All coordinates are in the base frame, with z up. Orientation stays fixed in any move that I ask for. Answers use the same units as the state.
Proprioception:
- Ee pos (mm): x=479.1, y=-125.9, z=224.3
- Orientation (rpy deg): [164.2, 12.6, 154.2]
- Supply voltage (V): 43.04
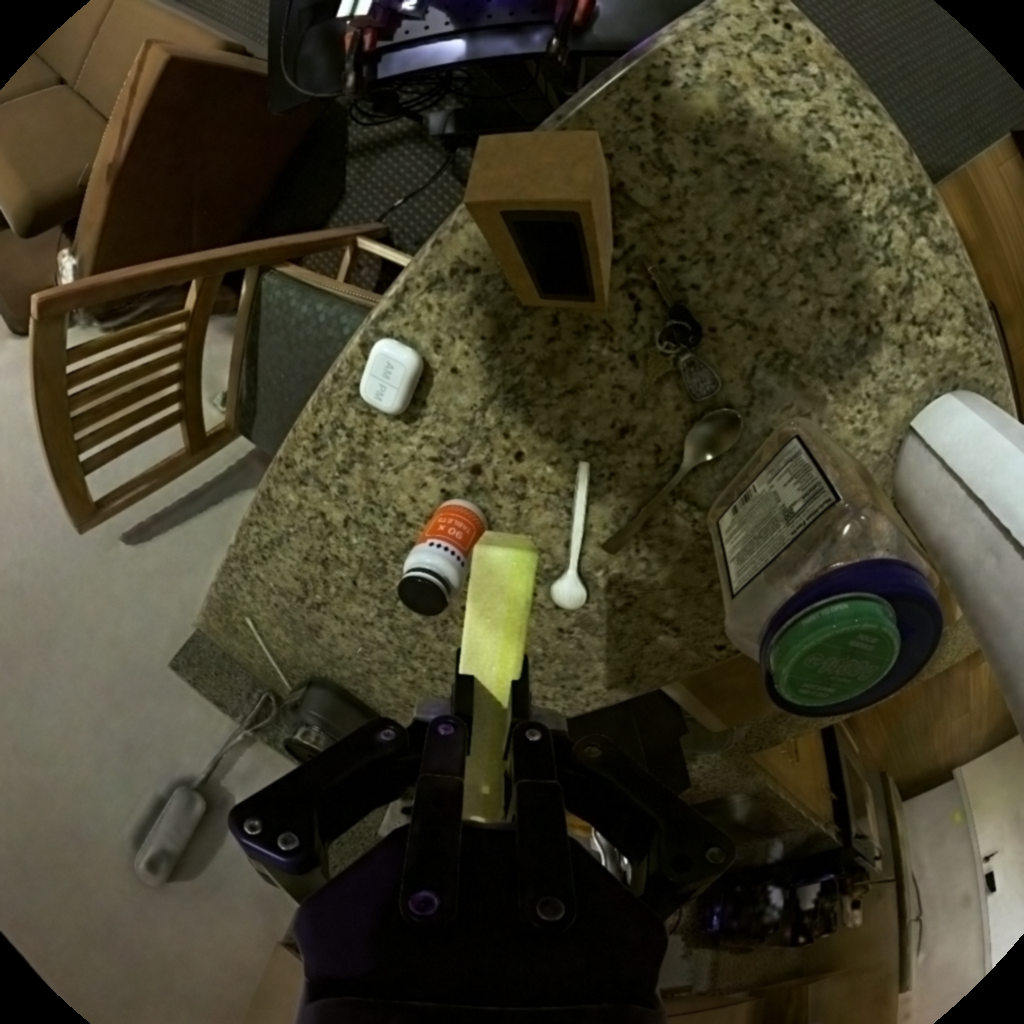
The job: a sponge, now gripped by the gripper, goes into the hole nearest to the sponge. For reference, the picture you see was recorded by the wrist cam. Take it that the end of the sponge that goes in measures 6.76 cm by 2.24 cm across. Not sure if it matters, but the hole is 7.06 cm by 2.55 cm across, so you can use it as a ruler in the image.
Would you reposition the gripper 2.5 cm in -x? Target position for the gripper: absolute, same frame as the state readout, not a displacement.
x=454.1, y=-125.9, z=224.3
